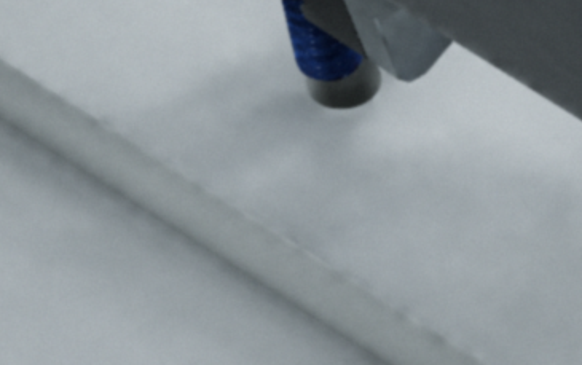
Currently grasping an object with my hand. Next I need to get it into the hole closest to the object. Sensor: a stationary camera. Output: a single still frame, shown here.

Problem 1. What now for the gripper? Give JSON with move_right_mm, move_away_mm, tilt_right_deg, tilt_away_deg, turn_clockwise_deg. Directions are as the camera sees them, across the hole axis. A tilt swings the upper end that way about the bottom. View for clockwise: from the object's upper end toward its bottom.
{"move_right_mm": 1.3, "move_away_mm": 1.8, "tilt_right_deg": 3, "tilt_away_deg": 7, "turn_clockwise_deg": 0}
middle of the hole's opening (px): [343, 80]
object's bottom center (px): [329, 56]
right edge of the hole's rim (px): [380, 75]
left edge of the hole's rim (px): [306, 84]
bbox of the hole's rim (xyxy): [306, 52, 380, 107]
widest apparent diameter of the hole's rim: 74 px
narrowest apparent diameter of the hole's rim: 54 px
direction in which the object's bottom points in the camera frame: [0.11, 0.56, 0.82]
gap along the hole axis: 6.4 mm
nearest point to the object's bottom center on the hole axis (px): [339, 44]
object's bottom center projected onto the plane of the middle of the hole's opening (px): [334, 92]
